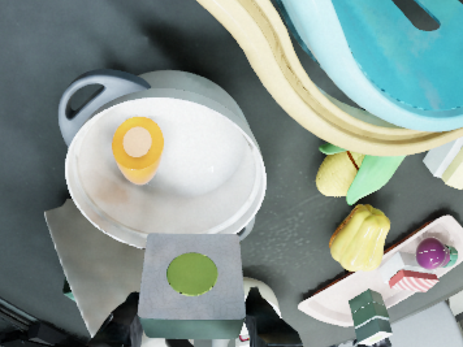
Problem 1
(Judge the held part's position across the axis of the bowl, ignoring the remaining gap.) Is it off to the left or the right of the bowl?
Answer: right
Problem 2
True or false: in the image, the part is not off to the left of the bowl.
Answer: True
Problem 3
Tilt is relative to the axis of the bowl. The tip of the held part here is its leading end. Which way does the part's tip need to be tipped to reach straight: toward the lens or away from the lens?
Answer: Away from the lens, by 2°.
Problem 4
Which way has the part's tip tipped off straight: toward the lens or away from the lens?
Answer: Toward the lens, by 2°.
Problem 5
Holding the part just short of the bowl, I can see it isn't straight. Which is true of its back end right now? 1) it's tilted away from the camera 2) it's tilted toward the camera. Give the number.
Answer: 1
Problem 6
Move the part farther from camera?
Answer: Yes
